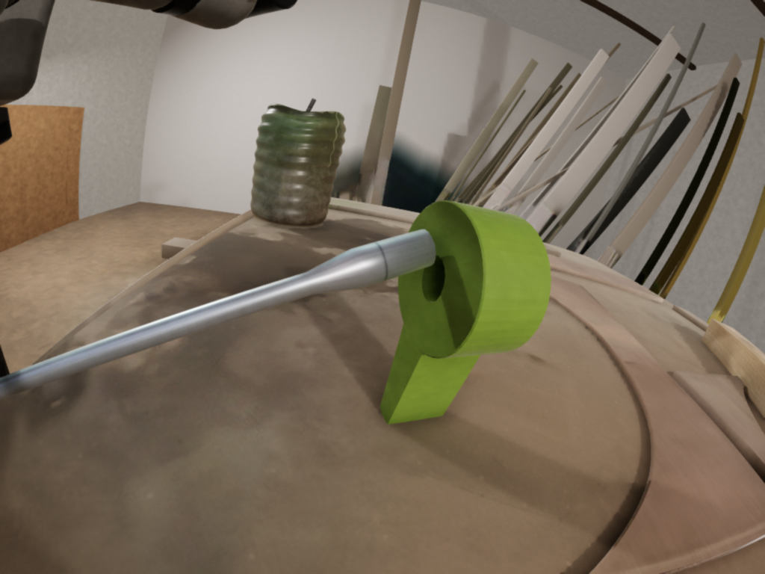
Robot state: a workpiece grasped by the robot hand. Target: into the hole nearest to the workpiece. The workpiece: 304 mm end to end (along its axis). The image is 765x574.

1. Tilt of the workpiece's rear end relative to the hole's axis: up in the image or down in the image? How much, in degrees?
21° down

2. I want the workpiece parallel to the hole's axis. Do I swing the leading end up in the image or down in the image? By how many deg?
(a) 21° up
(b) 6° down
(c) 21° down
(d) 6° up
c

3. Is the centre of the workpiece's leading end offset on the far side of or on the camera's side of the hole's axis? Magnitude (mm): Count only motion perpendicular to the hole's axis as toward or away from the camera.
2 mm to the camera's side

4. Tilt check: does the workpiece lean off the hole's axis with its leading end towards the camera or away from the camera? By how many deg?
1° towards

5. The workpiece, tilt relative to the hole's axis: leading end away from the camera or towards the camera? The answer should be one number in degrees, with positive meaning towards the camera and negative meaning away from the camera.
1
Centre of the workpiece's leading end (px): (426, 247)
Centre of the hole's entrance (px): (432, 278)
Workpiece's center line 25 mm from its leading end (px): (369, 266)
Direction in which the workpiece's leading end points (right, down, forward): [0.89, -0.32, 0.34]
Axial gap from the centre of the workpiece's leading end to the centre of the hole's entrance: 5 mm
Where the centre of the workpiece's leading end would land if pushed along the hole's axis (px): (437, 248)
